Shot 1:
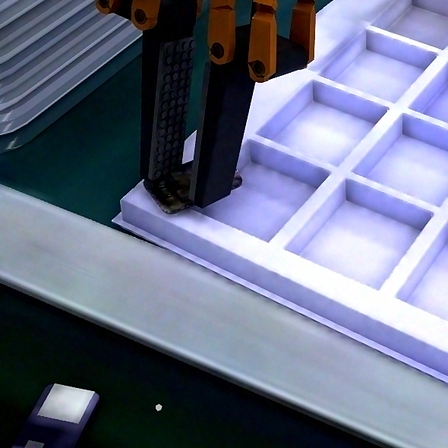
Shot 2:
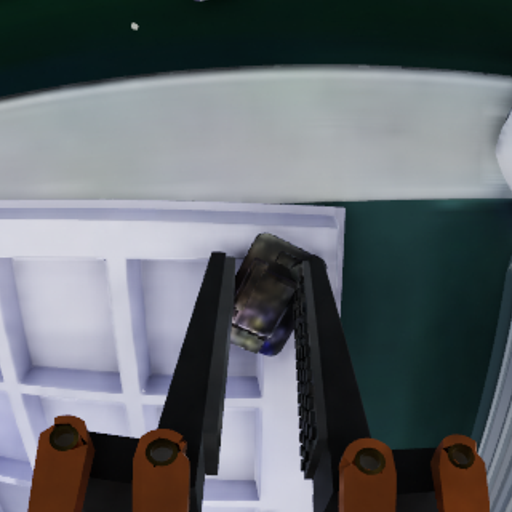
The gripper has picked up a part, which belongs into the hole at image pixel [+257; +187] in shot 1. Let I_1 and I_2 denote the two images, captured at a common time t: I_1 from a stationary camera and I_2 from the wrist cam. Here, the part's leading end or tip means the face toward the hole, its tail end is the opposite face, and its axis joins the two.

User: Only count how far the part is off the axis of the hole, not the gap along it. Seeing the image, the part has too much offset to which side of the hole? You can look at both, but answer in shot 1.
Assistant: The left
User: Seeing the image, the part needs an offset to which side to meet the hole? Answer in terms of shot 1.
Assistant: The right
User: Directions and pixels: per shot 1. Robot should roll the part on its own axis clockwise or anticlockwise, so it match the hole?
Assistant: anticlockwise
